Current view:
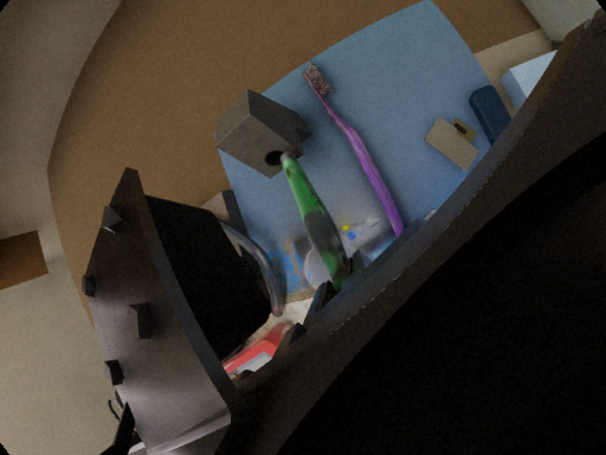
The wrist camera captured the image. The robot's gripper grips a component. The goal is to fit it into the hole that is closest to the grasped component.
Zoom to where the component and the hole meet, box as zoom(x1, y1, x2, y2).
zoom(230, 90, 350, 210)
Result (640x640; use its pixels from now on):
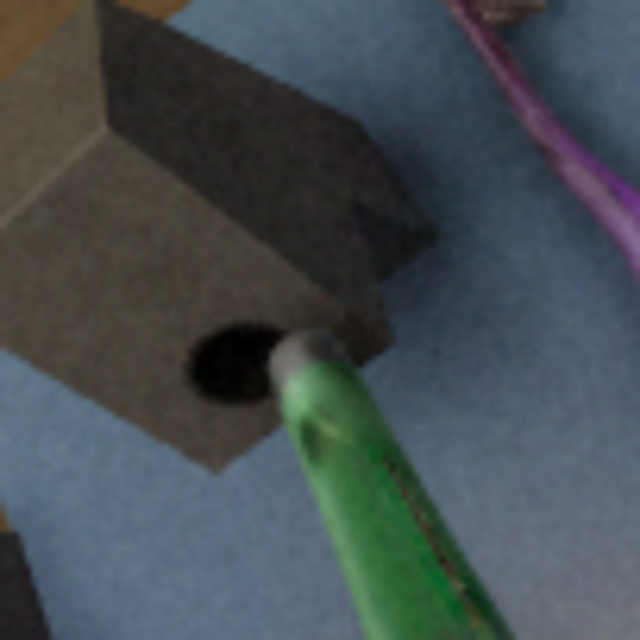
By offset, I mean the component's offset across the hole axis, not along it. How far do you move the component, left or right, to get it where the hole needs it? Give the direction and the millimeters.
7.4 mm left
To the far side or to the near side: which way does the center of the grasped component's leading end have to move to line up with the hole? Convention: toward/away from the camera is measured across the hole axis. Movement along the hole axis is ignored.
Far side
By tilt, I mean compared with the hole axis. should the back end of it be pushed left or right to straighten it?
left
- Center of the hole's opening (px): [242, 364]
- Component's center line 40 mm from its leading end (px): [418, 595]
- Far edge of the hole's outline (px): [250, 399]
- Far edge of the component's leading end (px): [307, 382]
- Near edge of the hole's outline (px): [233, 328]
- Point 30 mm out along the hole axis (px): [279, 554]
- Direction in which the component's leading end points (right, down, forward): [-0.34, -0.78, 0.52]
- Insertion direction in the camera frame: [-0.20, -0.85, 0.49]
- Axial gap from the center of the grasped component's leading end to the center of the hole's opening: 2.5 mm
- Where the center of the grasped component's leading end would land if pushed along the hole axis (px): [299, 340]
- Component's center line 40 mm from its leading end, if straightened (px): [364, 622]
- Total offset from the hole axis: 7.7 mm
